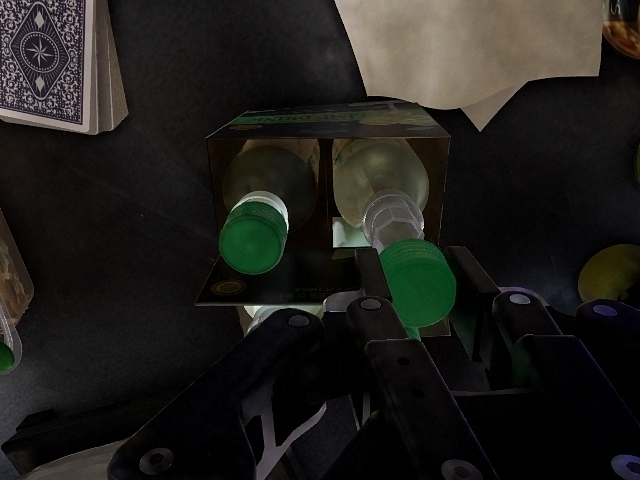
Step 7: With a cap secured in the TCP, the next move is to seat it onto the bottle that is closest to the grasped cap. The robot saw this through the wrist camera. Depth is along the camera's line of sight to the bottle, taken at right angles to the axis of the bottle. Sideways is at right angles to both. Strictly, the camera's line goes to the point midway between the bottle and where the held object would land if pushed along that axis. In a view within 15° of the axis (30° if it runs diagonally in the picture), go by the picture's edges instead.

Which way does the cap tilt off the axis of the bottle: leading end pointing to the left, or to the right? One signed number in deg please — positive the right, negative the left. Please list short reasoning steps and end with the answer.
Leading end at [408, 270]
10 mm back along its center line: [414, 283]
If it were straight, that would be at [413, 283]
The difference has a component of 0.8 px to the right
At about 3.1 px/mm, that's 0.8 / 3.1 = 0.3 mm
Its tail end leans asin(0.3 / 10) = 2° that way, so its leading end points to the left
So: -2

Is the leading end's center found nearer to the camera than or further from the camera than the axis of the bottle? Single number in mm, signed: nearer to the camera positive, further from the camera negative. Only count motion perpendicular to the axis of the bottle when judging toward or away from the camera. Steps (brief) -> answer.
Leading end at [408, 270], bottle at [398, 241]
Gap along the axis ≈ 20.9 mm
Pushed straight on, it lands at [400, 246]
Its miss has a component of 5.1 px further from the camera
Scale that way ≈ 2.38 px/mm
Offset = 5.1 / 2.38 = 2.1 mm
So: -2.1

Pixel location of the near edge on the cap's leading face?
[398, 238]

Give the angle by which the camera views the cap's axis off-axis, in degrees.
28°

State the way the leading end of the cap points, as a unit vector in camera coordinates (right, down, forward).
[-0.01, -0.38, 0.92]

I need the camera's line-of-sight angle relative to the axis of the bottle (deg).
24°
